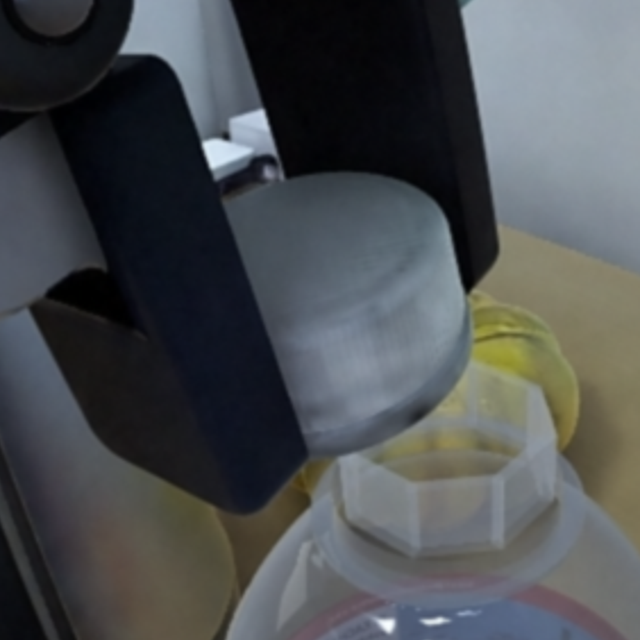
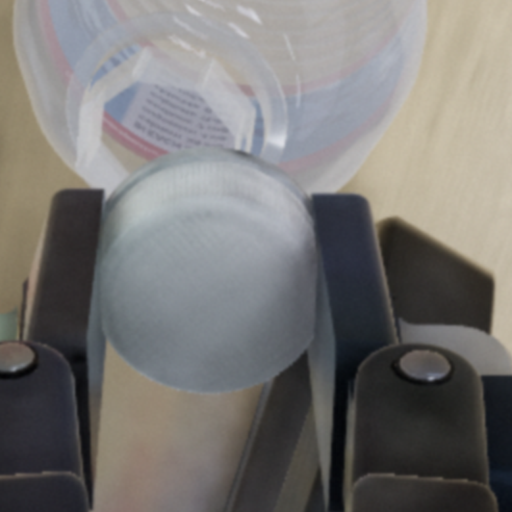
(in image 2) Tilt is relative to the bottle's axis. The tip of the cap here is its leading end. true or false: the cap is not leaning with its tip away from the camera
false

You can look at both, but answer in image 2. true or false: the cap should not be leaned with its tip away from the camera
true

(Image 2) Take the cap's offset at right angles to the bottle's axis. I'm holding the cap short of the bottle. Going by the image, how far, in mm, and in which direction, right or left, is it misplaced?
10.3 mm, right

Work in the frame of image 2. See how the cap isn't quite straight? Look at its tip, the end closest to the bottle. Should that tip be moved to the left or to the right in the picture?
Right

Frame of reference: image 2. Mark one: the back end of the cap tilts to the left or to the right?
right

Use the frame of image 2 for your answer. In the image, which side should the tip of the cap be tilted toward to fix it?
Right

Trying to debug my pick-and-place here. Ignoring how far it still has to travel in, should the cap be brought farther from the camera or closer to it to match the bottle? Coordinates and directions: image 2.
Closer

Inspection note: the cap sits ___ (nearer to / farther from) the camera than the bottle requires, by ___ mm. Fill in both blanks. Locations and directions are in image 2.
Farther from, 4.8 mm

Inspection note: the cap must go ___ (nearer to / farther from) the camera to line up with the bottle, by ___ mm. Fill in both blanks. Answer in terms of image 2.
Nearer to, 4.8 mm
